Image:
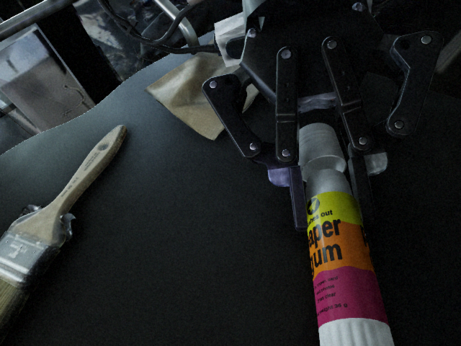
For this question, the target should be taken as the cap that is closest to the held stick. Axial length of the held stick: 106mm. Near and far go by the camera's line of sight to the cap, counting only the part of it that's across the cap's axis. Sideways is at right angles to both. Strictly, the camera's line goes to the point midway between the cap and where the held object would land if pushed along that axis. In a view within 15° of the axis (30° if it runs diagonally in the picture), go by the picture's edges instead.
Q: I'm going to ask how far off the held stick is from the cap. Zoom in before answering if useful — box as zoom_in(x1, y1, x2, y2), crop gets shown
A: zoom_in(210, 96, 460, 346)
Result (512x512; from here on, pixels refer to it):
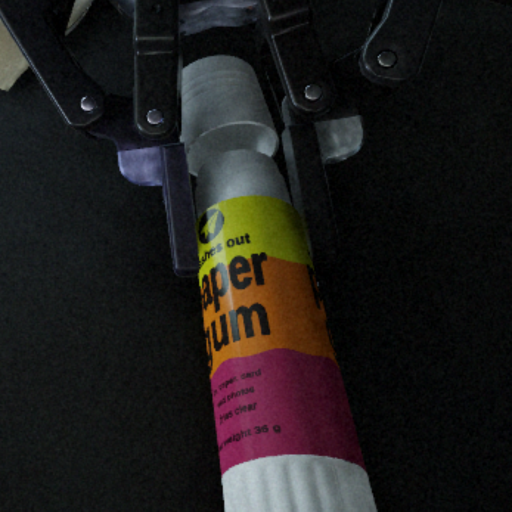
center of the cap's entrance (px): [230, 152]
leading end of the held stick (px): [236, 175]
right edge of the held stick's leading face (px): [277, 167]
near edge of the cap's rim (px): [223, 126]
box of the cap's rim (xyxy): [187, 123, 275, 178]
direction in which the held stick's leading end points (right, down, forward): [0.07, -0.73, 0.68]
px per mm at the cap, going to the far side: 1.9
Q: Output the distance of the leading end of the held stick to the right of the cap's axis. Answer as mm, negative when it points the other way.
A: -0.3
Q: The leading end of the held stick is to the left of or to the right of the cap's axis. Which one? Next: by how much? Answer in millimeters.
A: 0.3 mm left
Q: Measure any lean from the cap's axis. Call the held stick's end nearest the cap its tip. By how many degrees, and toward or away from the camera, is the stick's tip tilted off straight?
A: 6 degrees, away from the camera.
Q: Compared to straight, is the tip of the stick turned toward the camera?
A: No
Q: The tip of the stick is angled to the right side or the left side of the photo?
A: It is angled to the right side.
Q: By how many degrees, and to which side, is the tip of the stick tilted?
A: 4° to the right
